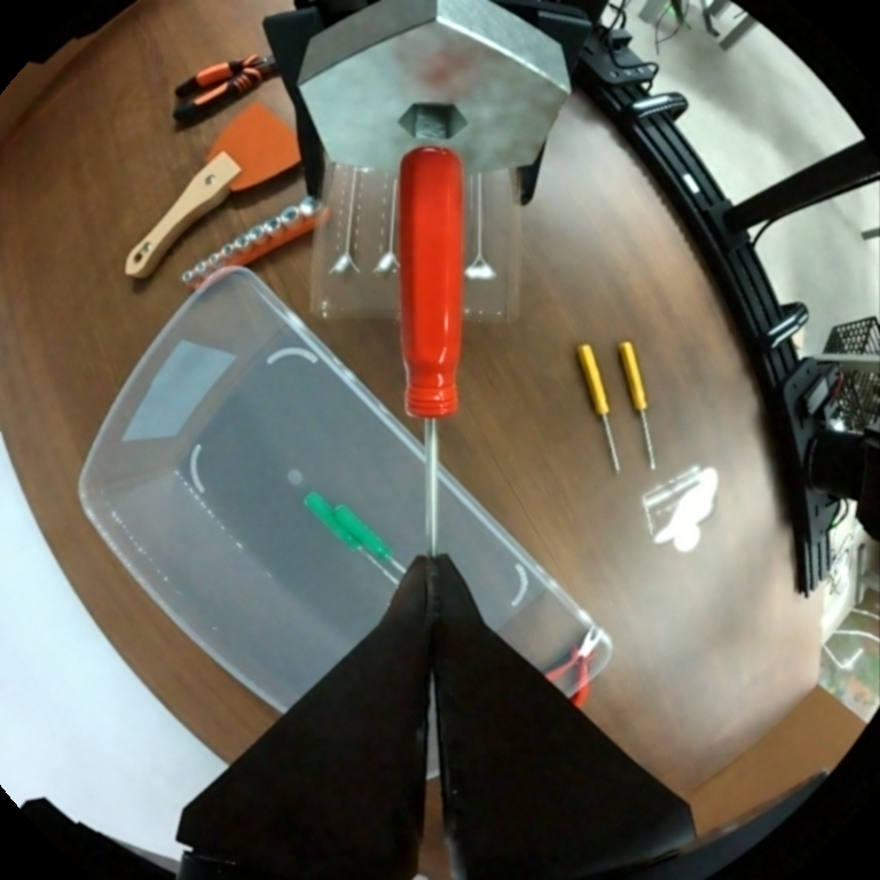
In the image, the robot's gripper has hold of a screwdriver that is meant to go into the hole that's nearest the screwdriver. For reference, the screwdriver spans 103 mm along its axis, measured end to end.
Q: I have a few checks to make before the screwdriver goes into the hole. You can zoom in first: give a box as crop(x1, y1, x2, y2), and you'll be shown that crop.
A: crop(240, 0, 650, 410)
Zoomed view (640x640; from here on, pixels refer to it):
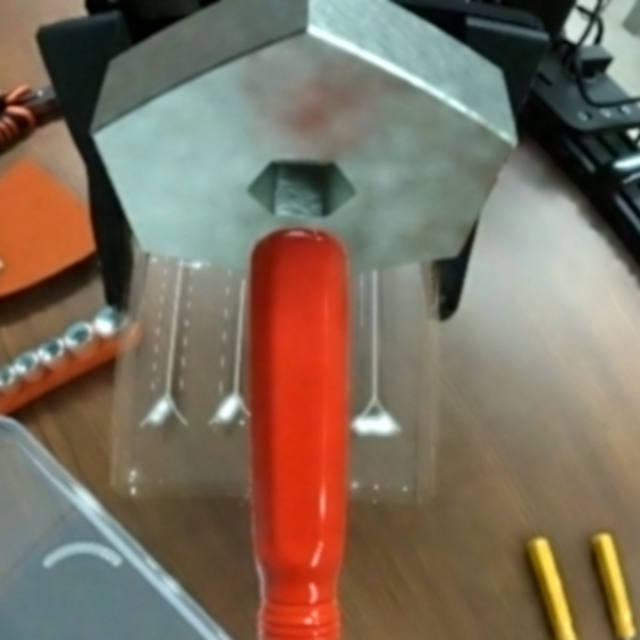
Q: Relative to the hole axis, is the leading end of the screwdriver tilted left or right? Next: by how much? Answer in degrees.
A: 1° left
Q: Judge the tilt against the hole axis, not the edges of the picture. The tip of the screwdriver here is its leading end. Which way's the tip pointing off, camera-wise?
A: Toward the camera.
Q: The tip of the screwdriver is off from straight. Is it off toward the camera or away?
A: toward
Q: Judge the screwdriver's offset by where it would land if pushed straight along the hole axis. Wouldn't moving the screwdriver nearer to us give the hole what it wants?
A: No
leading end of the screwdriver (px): (299,235)
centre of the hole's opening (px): (301,190)
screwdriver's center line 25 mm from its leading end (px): (298,425)
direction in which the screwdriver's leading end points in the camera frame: [0.00, -0.94, -0.34]
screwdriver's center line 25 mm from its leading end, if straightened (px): (295,415)
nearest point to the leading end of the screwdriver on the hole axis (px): (300,247)
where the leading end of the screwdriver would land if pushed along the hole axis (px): (300,177)
